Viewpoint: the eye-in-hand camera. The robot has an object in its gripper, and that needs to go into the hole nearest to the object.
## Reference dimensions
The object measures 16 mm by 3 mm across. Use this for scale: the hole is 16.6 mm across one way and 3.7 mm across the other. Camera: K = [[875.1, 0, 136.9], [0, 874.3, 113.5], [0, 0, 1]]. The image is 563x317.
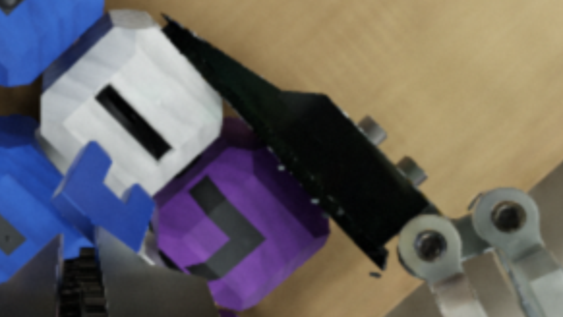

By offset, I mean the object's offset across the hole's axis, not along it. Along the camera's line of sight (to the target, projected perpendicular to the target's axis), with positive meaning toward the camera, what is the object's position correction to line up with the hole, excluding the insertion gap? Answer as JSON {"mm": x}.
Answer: {"mm": 5}

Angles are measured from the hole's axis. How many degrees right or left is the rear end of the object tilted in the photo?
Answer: 16° left.

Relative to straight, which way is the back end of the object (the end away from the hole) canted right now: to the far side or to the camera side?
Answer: Far side

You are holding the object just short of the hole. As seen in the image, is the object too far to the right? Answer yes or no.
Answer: No
